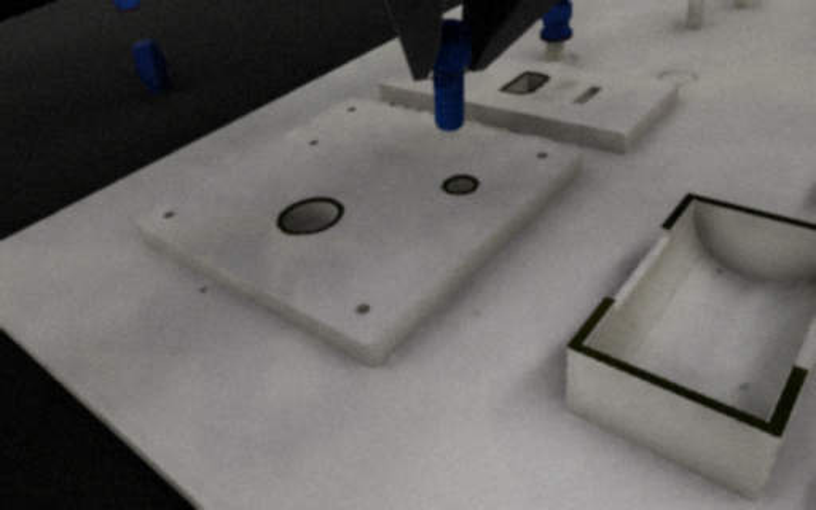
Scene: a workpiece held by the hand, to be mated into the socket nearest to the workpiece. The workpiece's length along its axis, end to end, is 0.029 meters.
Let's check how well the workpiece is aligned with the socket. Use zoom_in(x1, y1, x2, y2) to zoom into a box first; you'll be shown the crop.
zoom_in(270, 10, 540, 280)
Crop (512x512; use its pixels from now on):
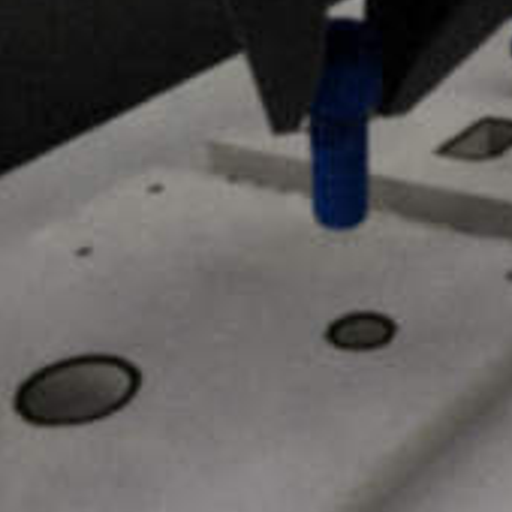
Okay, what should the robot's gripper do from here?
Tilt the workpiece's rear end 2 degrees left and 12 degrees to the far side, pivoting on its lower end. Move the workpiece 1.7 mm right and 9.2 mm to the far side. Then slide it straight in.
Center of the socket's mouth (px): (361, 331)
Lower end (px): (340, 213)
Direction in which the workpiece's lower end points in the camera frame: [0.08, 0.65, 0.75]
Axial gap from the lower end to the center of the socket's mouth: 26.5 mm
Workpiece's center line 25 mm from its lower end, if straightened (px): (326, 49)
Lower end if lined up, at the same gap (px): (349, 187)
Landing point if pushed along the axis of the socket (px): (353, 360)
